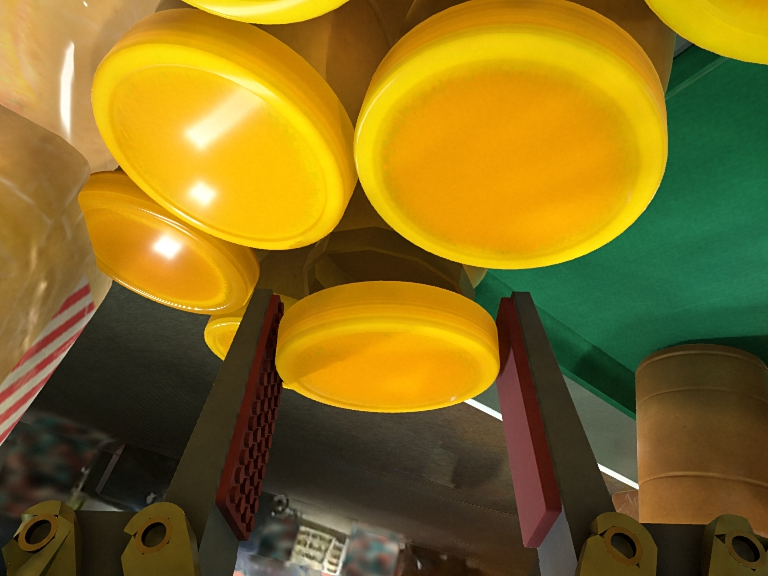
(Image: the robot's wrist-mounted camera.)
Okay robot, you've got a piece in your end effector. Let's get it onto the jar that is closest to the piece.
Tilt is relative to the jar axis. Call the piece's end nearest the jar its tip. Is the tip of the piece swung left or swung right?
It's swung left.
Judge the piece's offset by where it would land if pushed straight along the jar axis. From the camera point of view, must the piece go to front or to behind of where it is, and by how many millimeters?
To behind, 7 mm
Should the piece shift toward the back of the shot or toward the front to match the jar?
Toward the back
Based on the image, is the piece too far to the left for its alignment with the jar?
No
